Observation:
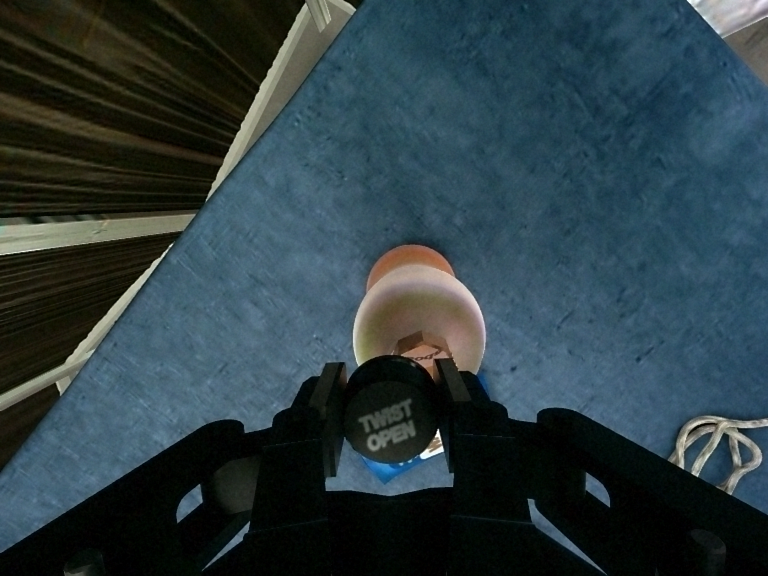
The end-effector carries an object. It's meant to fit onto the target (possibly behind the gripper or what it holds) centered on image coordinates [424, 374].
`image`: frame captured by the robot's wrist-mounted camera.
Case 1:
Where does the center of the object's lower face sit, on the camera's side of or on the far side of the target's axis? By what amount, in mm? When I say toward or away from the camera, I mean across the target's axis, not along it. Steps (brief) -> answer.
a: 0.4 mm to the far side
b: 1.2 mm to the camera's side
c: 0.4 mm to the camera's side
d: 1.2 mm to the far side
Leading end at (390, 398), target at (424, 374)
Gap along the axis ≈ 15.0 mm
Pushed straight on, it lands at (390, 380)
Its miss has a component of 2.9 px away from the camera
Scale that way ≈ 2.41 px/mm
Offset = 2.9 / 2.41 = 1.2 mm
Answer: d

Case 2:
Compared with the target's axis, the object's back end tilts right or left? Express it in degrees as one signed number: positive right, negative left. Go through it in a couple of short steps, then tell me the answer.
Leading end at (390, 398)
10 mm back along its center line: (391, 412)
If it were straight, that would be at (390, 411)
The difference has a component of 0.1 px right
At about 3.01 px/mm, that's 0.1 / 3.01 = 0.0 mm
Its back end leans asin(0.0 / 10) = 0° that way
Answer: 0

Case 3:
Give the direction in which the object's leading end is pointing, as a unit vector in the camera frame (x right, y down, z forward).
[0.01, -0.22, 0.97]

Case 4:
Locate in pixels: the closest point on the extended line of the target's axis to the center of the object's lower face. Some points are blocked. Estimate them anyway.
(428, 391)

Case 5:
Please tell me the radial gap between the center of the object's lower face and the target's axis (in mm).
13.4 mm
